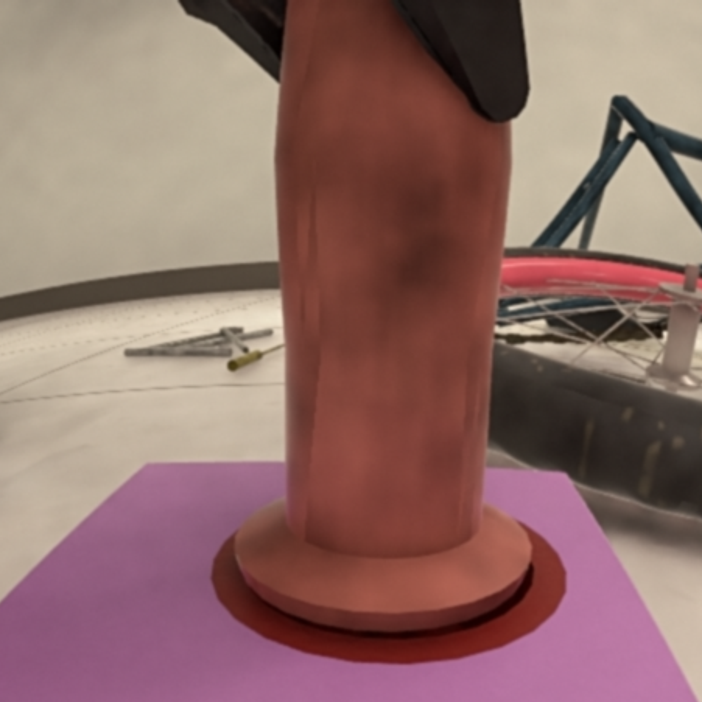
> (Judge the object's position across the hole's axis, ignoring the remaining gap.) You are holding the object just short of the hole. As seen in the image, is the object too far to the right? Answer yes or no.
No
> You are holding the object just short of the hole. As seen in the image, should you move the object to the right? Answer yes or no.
Yes
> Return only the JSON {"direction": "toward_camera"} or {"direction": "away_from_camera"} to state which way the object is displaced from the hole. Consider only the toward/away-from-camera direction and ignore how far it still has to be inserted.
{"direction": "toward_camera"}
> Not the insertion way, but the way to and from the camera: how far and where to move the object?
1.9 mm farther from the camera
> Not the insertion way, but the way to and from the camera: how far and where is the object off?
1.9 mm too close to the camera
